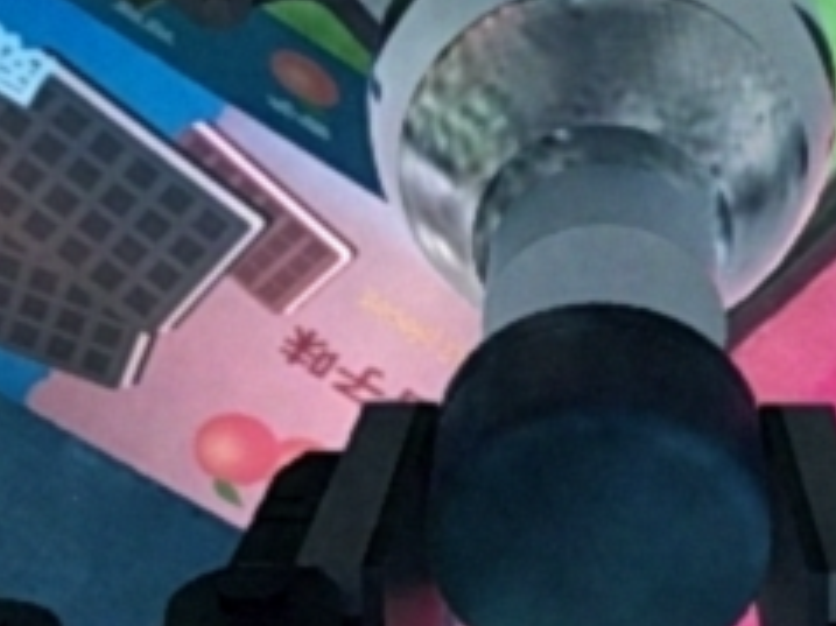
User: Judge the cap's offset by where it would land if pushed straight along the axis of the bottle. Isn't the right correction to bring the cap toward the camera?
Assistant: No

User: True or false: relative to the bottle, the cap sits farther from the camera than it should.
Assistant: False
